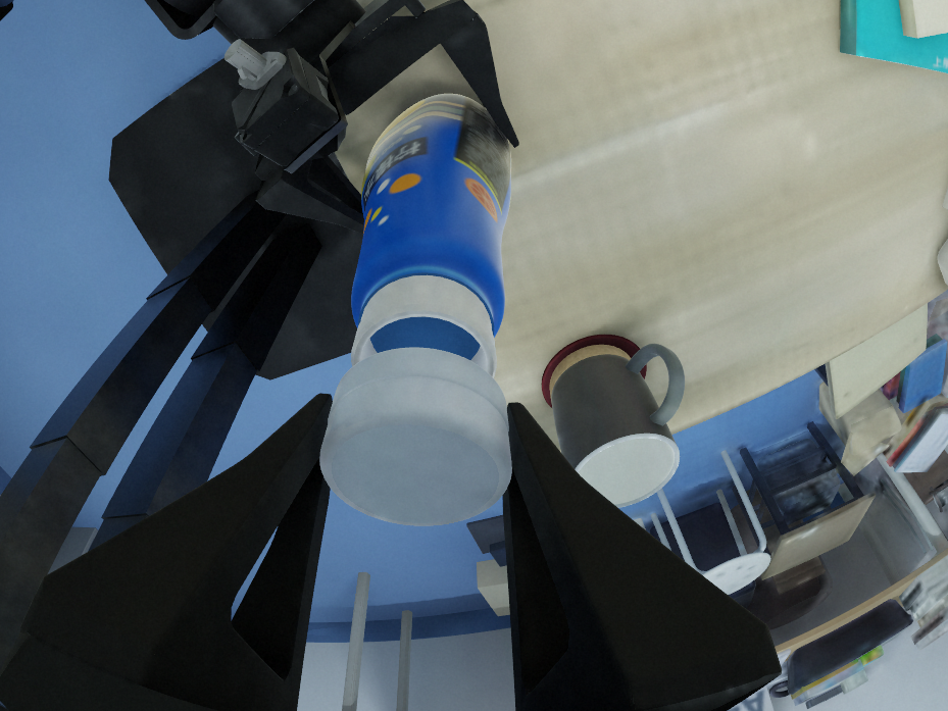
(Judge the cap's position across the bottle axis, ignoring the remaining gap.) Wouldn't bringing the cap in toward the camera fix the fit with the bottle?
Yes
